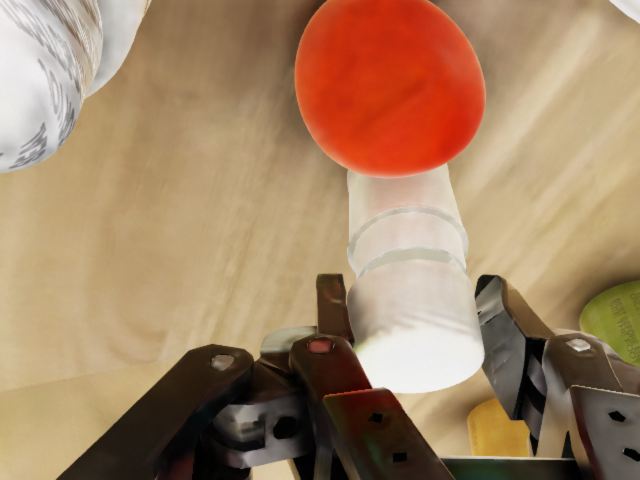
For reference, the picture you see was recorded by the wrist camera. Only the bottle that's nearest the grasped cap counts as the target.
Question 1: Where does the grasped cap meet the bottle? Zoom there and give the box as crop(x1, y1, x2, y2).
crop(250, 210, 490, 450)
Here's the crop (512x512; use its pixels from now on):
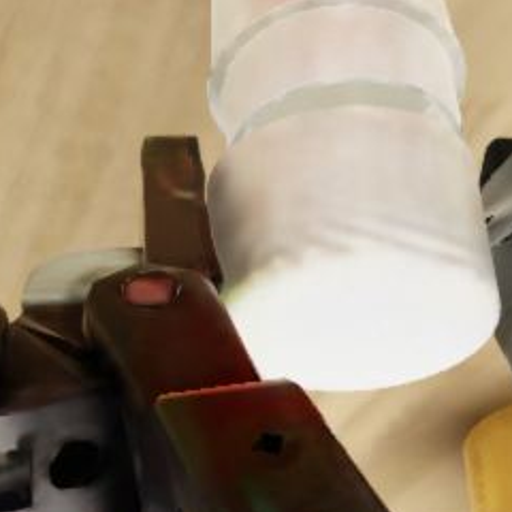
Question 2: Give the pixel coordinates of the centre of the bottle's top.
[345, 160]
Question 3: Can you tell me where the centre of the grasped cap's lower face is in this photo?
[339, 186]
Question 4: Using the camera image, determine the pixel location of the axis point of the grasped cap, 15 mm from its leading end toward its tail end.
[354, 294]
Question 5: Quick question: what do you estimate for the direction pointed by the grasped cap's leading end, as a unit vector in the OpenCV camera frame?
[-0.02, -0.77, 0.63]
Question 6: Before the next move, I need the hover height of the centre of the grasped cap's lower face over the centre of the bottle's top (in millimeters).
4 mm
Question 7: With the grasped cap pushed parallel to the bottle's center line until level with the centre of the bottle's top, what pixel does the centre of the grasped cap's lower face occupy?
[337, 163]
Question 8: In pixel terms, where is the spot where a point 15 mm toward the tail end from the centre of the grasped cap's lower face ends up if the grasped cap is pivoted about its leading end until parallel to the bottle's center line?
[351, 287]
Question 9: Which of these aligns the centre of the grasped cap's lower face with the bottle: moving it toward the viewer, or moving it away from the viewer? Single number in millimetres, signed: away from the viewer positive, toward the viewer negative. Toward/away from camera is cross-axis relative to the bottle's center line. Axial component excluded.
0
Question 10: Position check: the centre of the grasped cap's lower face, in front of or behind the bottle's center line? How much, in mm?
0 mm
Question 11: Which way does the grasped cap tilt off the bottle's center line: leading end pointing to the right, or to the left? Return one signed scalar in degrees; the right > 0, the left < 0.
-0.7
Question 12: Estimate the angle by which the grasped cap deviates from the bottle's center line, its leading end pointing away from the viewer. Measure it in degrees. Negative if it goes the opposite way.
-6.3
